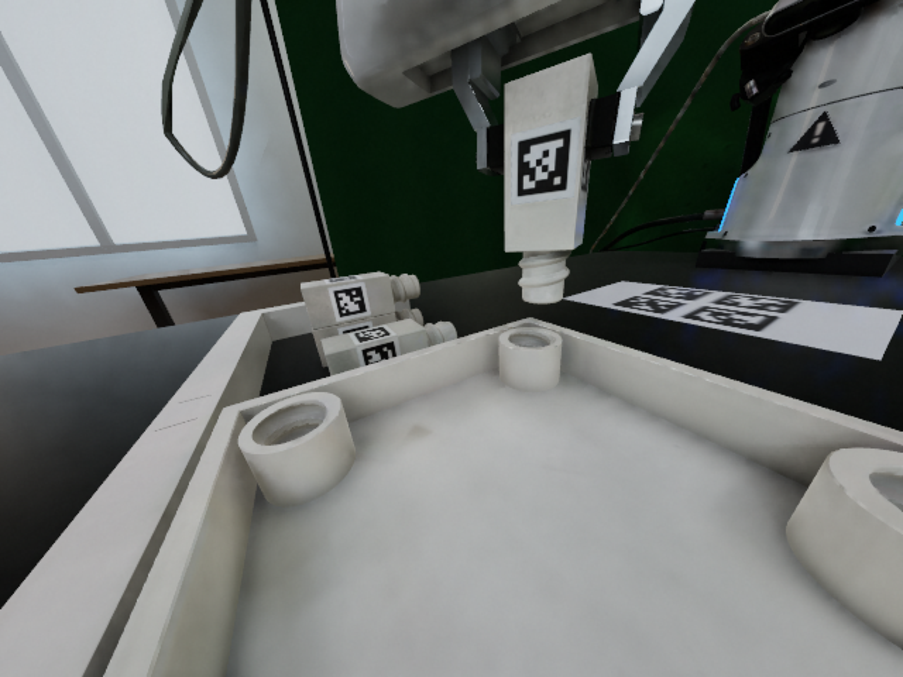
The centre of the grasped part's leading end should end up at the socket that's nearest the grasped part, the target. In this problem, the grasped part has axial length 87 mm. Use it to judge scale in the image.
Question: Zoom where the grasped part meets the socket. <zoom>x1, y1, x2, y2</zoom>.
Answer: <zoom>380, 120, 690, 430</zoom>
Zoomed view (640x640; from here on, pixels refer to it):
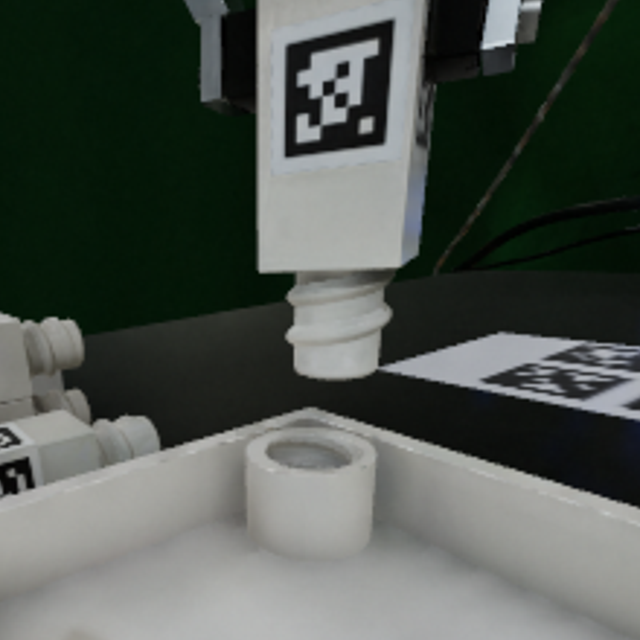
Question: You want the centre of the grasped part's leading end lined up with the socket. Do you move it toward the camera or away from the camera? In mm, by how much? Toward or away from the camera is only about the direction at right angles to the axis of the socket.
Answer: Toward, 8.2 mm
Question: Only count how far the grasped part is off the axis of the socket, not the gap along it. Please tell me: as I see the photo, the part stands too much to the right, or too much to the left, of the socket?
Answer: Too much to the right
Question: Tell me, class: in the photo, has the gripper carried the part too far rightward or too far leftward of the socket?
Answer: It has carried it too far rightward.
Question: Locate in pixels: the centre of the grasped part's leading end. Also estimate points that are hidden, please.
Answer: (334, 370)
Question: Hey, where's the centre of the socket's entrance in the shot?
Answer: (311, 450)
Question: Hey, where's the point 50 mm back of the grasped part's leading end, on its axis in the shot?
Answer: (346, 147)
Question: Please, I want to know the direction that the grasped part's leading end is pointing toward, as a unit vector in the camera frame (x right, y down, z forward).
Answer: [0.08, 0.92, 0.38]
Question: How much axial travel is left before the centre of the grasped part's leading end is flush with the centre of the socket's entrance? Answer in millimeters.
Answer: 18.9 mm
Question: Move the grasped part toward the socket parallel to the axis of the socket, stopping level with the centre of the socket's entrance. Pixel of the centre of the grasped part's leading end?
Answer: (331, 439)
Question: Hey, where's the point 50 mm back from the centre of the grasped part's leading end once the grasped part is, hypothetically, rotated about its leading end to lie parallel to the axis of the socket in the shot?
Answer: (344, 147)
